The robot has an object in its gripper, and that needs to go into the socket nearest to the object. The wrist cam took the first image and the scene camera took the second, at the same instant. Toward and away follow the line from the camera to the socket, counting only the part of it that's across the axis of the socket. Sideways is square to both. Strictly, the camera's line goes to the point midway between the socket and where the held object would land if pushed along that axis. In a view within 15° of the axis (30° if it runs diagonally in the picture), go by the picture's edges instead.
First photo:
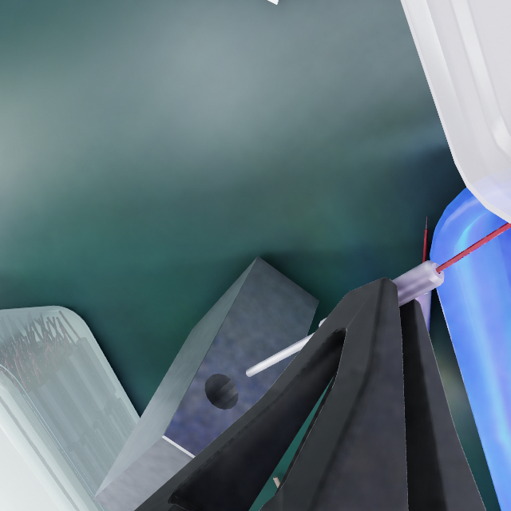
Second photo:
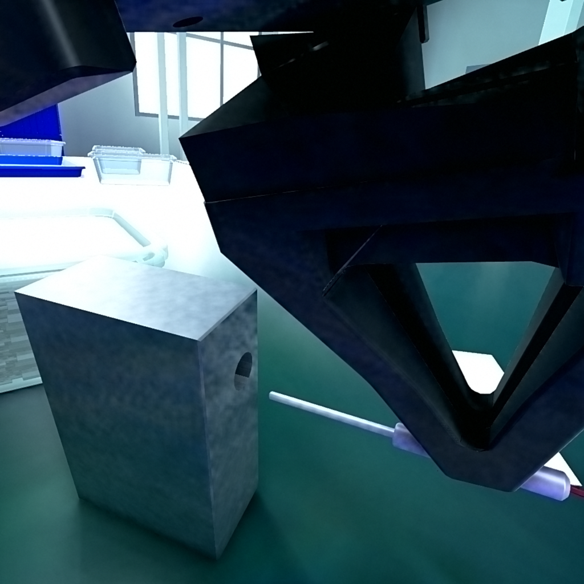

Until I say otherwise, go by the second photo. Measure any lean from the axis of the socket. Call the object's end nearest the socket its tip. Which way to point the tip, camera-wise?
Toward the camera.
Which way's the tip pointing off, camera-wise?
Away from the camera.
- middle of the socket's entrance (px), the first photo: (221, 391)
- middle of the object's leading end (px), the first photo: (248, 373)
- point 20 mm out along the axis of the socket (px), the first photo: (254, 362)
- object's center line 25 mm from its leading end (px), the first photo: (299, 345)
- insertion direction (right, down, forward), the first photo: [-0.51, 0.57, 0.64]
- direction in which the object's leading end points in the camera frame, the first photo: [-0.57, 0.45, 0.69]
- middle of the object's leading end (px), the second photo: (269, 394)
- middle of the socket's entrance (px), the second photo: (243, 371)
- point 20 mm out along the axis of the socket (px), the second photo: (306, 388)
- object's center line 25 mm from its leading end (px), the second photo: (351, 420)
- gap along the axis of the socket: 0.010 m
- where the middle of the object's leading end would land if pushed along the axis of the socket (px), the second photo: (239, 385)
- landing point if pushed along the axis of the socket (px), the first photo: (232, 387)
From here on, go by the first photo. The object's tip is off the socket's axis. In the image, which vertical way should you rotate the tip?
Down
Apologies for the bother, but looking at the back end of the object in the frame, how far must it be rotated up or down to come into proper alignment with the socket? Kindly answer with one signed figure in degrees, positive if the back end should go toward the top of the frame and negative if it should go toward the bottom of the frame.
+7.6°
